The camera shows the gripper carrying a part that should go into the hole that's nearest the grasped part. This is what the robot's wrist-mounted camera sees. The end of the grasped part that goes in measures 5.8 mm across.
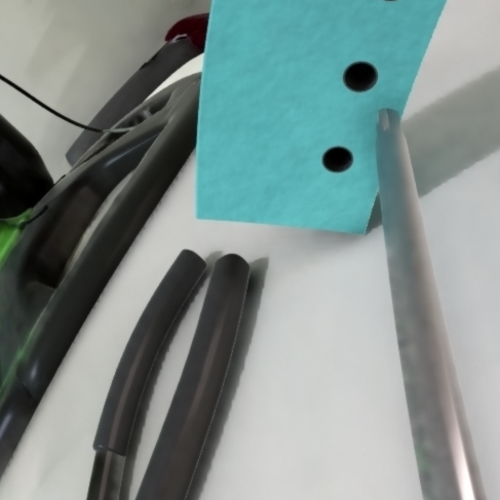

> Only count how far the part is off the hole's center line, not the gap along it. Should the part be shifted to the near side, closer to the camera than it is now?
Yes
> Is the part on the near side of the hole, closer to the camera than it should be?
No
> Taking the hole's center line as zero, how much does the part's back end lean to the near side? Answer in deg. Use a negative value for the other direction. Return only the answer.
1
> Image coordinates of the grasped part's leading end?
(385, 110)
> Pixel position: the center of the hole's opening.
(360, 77)
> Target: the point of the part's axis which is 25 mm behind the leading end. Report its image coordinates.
(393, 167)
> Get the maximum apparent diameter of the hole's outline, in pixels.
32
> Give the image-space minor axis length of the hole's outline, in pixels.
27
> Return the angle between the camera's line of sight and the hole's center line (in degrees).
20
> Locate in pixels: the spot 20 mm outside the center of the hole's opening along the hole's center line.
(361, 113)
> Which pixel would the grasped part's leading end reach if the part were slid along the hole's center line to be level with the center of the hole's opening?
(383, 96)
